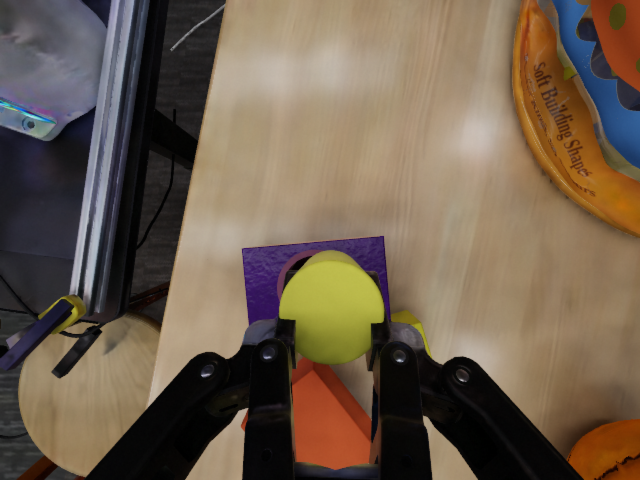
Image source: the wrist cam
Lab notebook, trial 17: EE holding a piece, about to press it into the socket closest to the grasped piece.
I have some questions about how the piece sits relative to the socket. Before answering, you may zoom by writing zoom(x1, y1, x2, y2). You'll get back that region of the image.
zoom(190, 210, 380, 400)
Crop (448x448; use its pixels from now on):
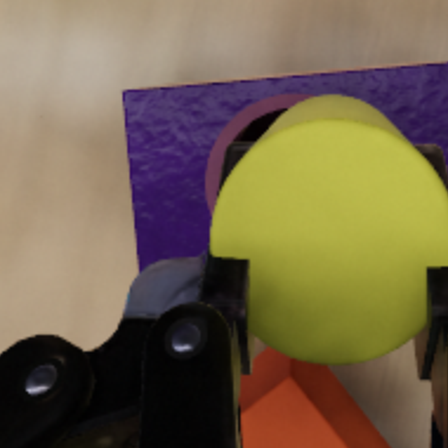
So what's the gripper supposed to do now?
Shift the piece 9.9 mm left and 4.2 mm down in the image. Then guide it straight in.
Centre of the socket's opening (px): (295, 184)
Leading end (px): (332, 168)
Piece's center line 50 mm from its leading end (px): (333, 208)
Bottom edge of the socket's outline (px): (295, 260)
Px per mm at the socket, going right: 3.7
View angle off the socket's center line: 10 degrees
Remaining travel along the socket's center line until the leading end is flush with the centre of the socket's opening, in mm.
Can't tell exactly from nearly end-on: roughly 0 to 10 mm. A look from the side would help.
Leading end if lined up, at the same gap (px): (295, 184)
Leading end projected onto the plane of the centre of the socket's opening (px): (332, 168)
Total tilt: 1 degree
